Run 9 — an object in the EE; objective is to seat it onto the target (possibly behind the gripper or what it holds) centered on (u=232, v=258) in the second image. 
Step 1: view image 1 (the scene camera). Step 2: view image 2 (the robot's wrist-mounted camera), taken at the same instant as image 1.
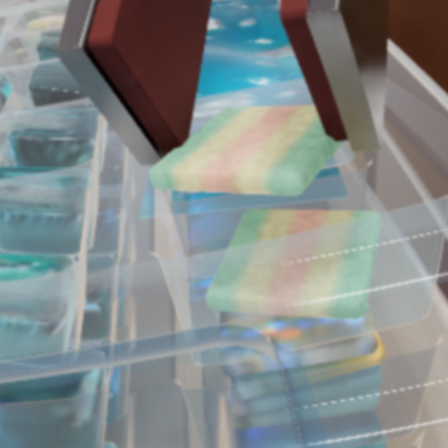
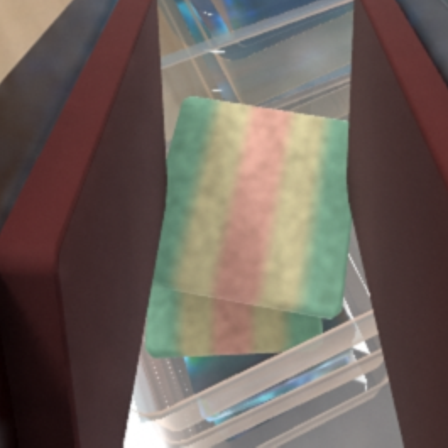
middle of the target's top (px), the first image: (298, 250)
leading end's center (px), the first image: (260, 156)
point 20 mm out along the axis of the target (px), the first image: (284, 114)
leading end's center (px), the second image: (255, 204)
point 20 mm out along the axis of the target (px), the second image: (214, 179)
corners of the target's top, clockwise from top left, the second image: (153, 184), (311, 175), (324, 345), (141, 353)
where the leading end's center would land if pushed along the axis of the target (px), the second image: (263, 257)
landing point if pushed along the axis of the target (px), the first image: (271, 248)
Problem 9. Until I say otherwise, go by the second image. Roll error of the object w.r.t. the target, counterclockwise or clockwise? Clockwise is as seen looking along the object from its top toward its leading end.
clockwise
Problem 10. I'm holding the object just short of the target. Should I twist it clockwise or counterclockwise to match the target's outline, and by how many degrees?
Counterclockwise, 12 degrees.
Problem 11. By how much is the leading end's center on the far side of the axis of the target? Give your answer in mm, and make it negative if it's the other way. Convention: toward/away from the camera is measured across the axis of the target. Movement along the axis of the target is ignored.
-0.7
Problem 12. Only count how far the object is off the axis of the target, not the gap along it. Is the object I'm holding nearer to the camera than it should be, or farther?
It's nearer than it should be.
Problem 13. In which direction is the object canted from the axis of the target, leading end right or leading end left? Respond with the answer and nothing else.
left
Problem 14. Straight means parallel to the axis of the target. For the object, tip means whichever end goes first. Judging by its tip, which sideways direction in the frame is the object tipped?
Left
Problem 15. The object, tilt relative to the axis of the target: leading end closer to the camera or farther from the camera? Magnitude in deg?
farther, 5°
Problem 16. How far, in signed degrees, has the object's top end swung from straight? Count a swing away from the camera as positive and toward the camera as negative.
-5°
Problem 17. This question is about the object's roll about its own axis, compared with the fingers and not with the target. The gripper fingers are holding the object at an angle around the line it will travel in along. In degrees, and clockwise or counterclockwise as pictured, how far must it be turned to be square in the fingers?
11 degrees, counterclockwise
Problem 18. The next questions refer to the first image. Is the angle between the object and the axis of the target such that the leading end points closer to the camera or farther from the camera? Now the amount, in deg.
closer, 5°
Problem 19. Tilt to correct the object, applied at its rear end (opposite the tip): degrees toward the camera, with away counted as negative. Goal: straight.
5°
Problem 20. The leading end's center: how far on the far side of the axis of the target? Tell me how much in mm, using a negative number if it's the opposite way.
1.1
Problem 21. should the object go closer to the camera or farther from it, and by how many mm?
closer to the camera, 1.1 mm
